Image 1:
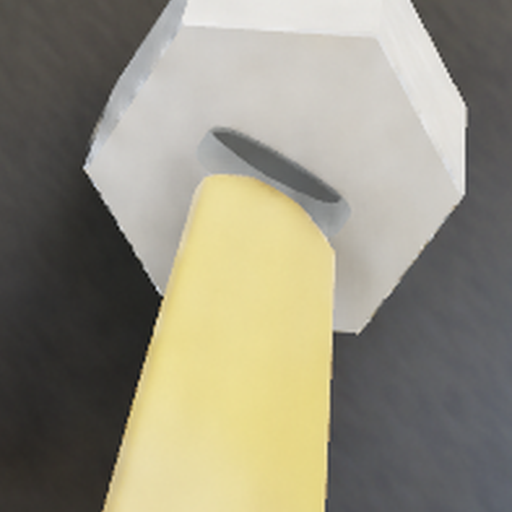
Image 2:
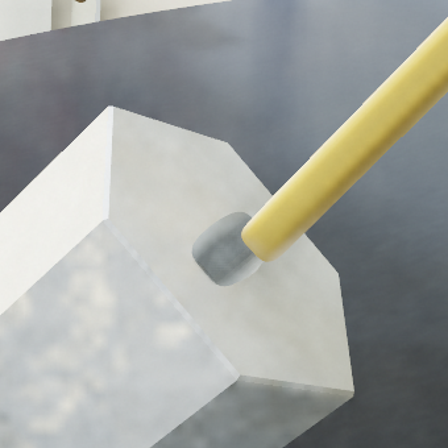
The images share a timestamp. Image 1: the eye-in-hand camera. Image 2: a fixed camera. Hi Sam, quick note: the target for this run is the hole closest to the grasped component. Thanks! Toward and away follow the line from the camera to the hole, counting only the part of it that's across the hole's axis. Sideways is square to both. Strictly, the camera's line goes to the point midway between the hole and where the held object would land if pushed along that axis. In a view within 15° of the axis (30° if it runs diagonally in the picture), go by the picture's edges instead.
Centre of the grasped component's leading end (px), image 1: (267, 209)
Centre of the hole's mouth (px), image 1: (273, 183)
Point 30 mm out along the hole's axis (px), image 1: (252, 289)
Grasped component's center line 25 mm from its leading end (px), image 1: (250, 288)
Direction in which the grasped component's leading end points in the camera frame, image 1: [0.06, -0.37, 0.93]
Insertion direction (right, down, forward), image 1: [0.07, -0.42, 0.90]
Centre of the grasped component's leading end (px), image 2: (266, 237)
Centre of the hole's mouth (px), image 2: (233, 248)
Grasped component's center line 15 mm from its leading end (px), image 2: (347, 161)
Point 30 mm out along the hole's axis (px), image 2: (408, 100)
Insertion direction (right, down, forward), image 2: [-0.62, 0.54, 0.56]
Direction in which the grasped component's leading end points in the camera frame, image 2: [-0.58, 0.57, 0.58]
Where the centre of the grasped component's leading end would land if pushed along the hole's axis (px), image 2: (243, 257)
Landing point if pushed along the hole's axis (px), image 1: (270, 195)

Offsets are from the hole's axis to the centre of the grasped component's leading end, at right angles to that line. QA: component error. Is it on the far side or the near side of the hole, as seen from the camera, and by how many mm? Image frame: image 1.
Far side, 1.8 mm

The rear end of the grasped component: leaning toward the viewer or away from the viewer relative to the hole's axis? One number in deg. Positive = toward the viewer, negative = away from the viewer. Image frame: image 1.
3

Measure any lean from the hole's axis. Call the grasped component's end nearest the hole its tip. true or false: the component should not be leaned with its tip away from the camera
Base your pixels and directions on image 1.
true

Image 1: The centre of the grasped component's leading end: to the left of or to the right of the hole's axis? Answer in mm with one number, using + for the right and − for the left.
-0.1

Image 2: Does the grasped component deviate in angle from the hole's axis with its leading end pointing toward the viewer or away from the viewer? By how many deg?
Away, 1°

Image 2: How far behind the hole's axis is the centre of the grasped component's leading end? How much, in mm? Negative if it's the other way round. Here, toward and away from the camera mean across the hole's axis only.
0.6

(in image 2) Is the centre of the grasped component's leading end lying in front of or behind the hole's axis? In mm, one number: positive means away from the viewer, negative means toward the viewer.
0.6
